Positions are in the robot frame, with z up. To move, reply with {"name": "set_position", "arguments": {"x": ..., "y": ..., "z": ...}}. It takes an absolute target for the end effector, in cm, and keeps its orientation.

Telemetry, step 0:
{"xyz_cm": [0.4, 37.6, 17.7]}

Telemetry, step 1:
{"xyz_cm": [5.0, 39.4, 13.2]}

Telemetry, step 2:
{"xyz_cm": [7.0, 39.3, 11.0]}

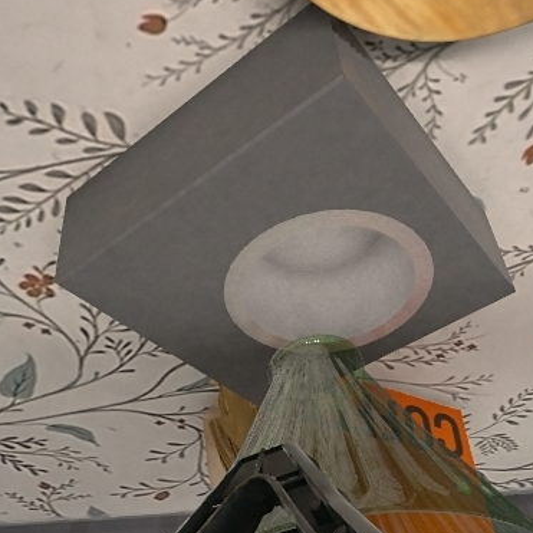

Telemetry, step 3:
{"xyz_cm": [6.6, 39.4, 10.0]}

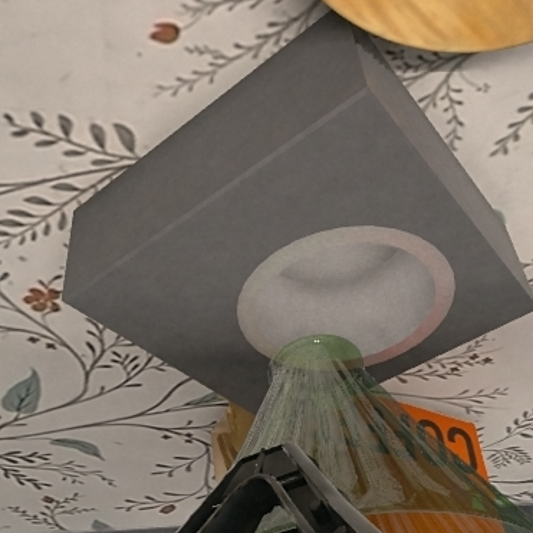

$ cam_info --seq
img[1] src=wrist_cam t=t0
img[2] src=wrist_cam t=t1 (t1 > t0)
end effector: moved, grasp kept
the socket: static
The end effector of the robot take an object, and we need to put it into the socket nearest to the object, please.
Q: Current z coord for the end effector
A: 10.0
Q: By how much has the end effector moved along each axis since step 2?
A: [-0.4, 0.1, -1.0]
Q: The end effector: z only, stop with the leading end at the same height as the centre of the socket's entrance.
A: {"name": "set_position", "arguments": {"x": 6.6, "y": 39.4, "z": 9.7}}
